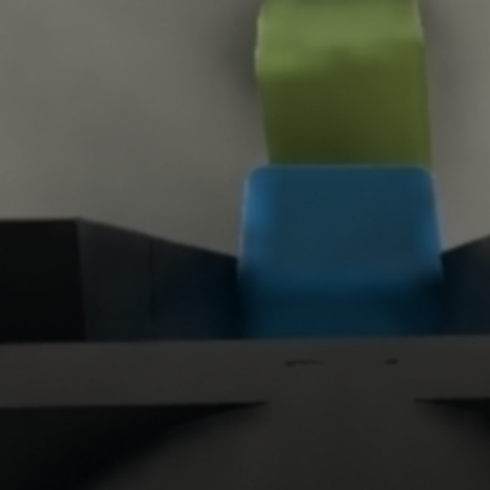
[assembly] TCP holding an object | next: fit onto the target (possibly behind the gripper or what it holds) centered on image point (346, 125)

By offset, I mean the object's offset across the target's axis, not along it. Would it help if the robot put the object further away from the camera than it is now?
No
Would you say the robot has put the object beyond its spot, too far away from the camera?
Yes
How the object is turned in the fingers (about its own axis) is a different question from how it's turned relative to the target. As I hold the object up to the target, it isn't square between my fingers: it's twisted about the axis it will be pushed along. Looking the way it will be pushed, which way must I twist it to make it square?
Counterclockwise
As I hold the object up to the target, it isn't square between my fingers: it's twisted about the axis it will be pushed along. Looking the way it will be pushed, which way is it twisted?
Clockwise
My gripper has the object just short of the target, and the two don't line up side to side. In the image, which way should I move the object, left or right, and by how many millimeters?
Right, 1.9 mm
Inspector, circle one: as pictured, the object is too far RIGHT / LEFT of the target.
Left
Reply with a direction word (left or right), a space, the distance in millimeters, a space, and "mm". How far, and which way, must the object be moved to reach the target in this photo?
right 1.9 mm
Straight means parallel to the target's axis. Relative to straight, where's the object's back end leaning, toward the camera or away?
It's leaning away from the camera.
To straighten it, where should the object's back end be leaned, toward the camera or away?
It should be leaned toward the camera.
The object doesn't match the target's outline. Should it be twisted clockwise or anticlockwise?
anticlockwise
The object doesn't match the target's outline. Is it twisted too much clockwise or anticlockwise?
clockwise
